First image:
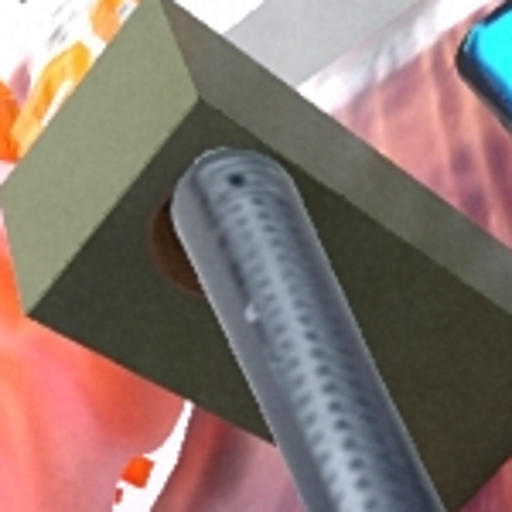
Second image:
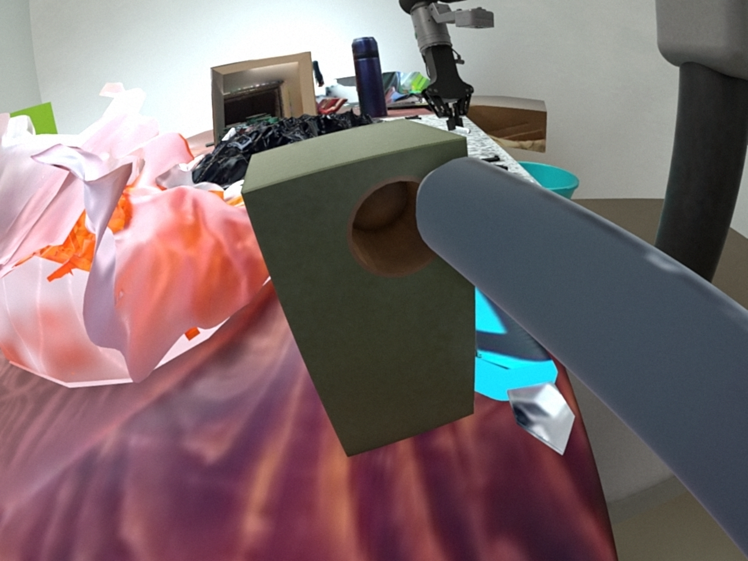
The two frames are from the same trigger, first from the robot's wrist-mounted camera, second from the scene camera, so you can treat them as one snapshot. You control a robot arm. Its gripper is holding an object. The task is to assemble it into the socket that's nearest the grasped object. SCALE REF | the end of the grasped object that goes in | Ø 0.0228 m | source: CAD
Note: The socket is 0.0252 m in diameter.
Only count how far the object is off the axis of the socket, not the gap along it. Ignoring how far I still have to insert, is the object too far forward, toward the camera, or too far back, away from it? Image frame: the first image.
It's too far forward.

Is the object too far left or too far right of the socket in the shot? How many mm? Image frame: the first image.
Right, 4.7 mm

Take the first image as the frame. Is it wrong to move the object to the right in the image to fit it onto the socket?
Yes

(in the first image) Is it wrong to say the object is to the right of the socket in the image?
No
